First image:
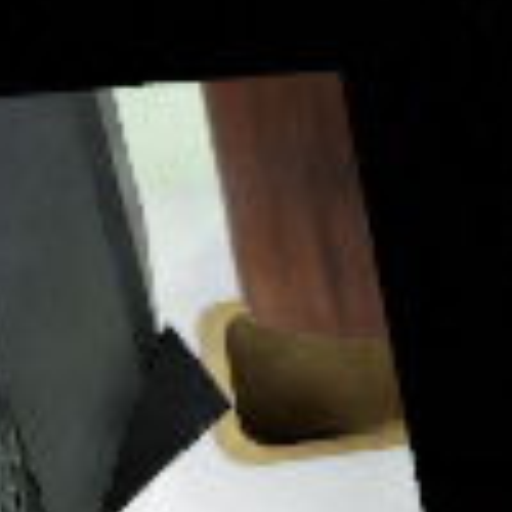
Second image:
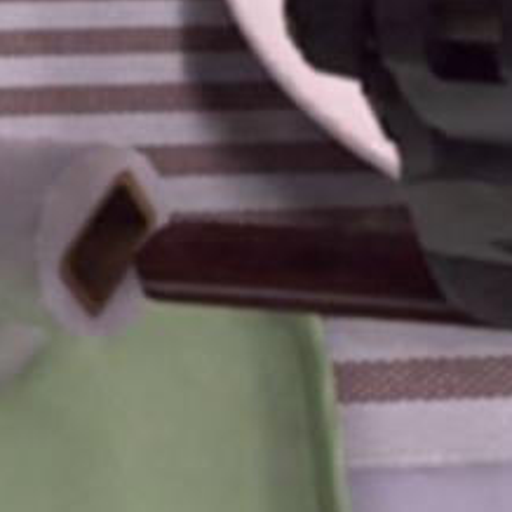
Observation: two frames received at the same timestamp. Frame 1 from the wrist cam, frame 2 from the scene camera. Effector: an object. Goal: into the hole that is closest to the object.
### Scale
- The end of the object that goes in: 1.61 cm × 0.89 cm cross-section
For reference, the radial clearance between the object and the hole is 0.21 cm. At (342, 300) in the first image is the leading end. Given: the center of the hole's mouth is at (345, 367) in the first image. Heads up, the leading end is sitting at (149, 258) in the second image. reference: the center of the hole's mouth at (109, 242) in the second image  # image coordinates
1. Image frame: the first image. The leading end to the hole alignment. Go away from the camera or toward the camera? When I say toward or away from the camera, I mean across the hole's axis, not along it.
Toward

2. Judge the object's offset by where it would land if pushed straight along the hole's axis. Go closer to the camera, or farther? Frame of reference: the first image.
Closer.
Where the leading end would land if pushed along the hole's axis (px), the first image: (339, 338)

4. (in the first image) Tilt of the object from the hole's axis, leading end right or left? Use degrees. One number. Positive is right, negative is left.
6.0

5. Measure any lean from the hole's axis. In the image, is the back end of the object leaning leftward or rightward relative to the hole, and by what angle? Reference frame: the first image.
Leftward, 6.0°
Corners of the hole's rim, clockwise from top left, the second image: (122, 176), (151, 224), (97, 309), (64, 263)
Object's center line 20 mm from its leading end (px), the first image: (325, 188)
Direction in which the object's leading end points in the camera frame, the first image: [0.13, 0.50, 0.86]

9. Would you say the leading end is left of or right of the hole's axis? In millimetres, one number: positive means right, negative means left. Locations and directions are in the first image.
-1

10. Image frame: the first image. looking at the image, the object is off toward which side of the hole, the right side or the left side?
the left side
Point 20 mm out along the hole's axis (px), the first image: (354, 262)

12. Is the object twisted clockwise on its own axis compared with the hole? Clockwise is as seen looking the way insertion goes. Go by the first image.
Yes

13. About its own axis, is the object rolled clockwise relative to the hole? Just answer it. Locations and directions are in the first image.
Yes
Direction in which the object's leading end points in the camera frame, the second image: [-0.84, -0.05, 0.54]
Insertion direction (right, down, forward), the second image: [-0.79, -0.12, 0.60]
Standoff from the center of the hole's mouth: 8 mm
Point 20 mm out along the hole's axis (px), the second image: (201, 258)
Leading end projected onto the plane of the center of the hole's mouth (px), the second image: (116, 252)

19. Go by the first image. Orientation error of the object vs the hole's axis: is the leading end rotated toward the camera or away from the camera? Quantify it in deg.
0.9° away

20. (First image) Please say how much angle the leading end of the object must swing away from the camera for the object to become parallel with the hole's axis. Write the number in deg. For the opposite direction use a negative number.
-0.9
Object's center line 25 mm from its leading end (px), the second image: (277, 269)
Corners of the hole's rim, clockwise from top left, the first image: (220, 316), (445, 286), (473, 420), (242, 451)

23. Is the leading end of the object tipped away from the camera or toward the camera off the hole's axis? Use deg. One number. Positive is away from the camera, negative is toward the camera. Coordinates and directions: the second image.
-3.8

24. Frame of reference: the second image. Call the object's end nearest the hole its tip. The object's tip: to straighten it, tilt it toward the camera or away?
Away, by 3.8°.
